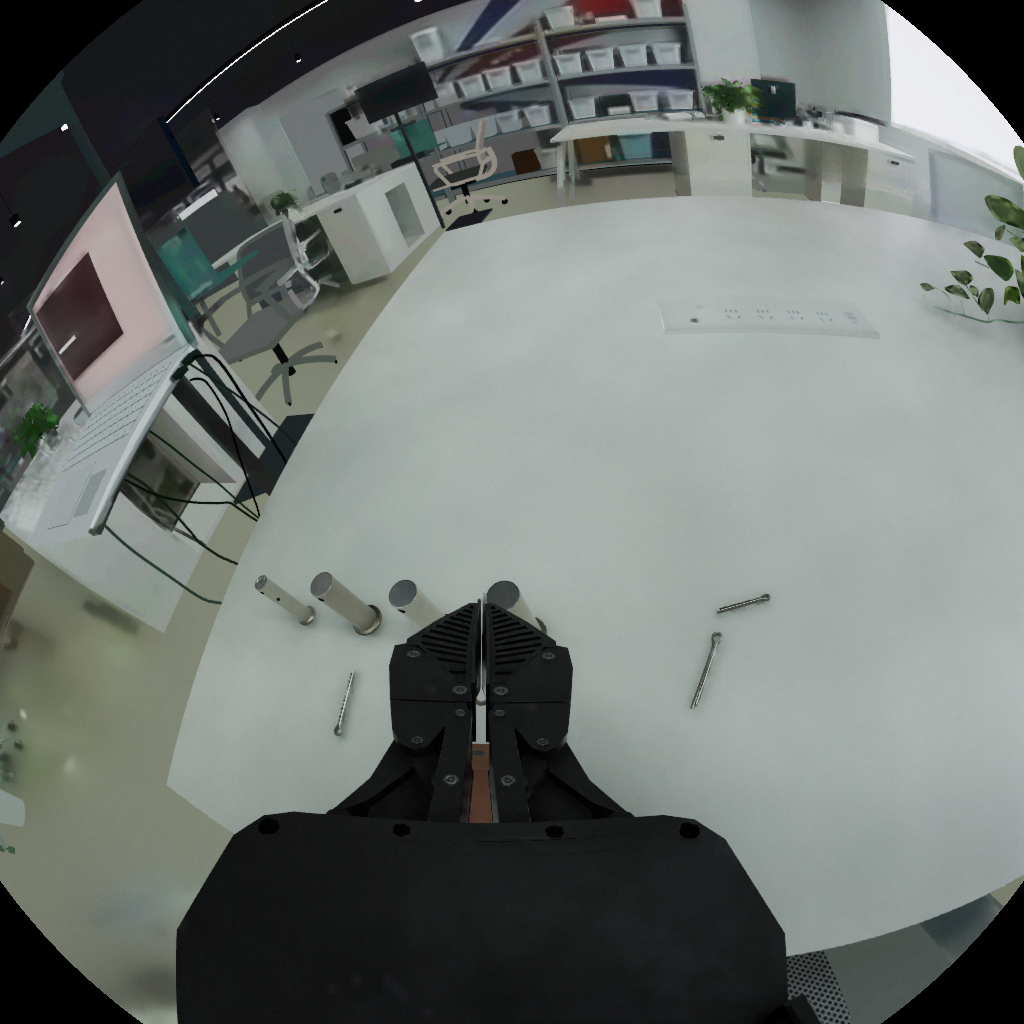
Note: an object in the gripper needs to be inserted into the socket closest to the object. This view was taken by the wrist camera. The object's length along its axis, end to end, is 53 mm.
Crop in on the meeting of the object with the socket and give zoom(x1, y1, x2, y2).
zoom(400, 620, 580, 800)
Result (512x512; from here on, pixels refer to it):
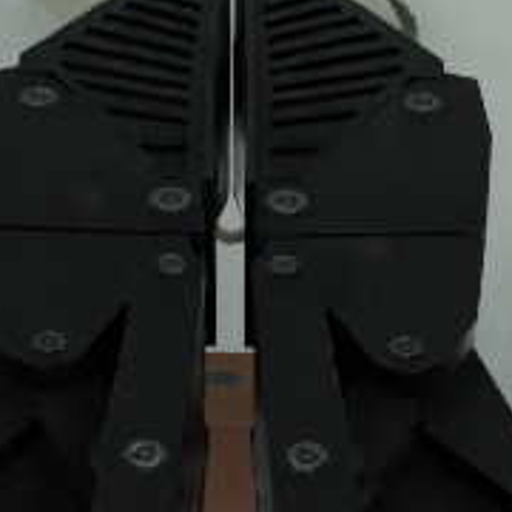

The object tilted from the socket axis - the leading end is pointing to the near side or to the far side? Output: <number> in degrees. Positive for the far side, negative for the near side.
-2.5
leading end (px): [231, 244]
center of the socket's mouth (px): [214, 377]
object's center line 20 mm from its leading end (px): [231, 126]
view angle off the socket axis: 66.1 degrees
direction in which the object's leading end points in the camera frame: [-0.01, 0.98, -0.18]
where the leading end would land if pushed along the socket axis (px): [231, 378]
